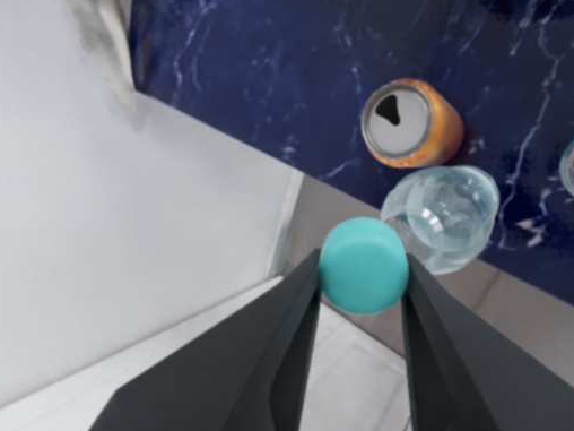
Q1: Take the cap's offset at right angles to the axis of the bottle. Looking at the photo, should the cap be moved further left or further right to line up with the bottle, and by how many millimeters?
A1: Further right, 8 mm

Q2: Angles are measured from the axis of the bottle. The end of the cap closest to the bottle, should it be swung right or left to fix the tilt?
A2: It should be swung right.

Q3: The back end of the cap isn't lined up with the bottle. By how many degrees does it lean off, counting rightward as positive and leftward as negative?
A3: +25.8°

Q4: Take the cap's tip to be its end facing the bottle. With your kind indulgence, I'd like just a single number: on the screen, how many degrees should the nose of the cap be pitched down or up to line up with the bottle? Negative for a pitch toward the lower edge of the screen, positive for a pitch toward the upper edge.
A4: -7.3°
